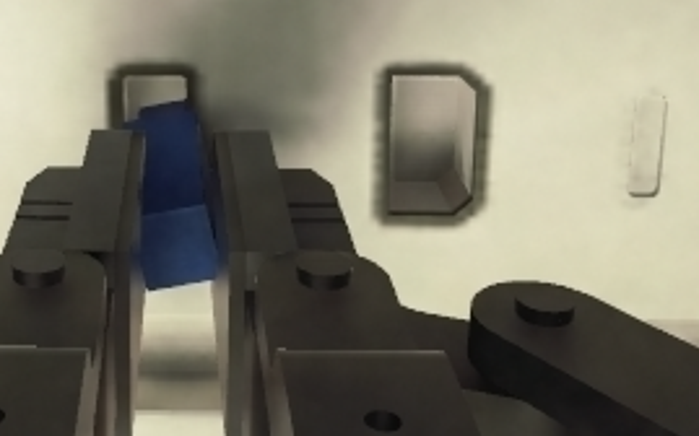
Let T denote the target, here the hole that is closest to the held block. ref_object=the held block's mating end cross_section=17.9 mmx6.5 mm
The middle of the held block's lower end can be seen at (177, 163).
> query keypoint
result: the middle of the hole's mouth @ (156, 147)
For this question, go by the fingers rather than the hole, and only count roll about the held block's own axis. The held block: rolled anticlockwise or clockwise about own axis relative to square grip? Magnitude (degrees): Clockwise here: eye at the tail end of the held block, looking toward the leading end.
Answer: 13° anticlockwise
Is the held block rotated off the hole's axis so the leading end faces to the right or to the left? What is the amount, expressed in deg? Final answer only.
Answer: 0°
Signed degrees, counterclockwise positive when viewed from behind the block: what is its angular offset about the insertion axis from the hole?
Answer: +13
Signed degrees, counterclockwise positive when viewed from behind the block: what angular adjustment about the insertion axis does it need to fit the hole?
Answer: -13
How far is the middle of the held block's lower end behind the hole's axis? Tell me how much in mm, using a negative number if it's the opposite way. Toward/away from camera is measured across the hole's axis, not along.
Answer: 1.9
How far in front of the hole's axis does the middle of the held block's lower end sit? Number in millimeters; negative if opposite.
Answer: -1.9
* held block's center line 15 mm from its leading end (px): (177, 208)
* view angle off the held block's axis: 22°
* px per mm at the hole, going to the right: 7.4
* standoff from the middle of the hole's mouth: 0.7 mm
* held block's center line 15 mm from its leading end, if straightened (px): (176, 209)
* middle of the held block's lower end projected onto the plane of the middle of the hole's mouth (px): (177, 161)
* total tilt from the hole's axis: 1°
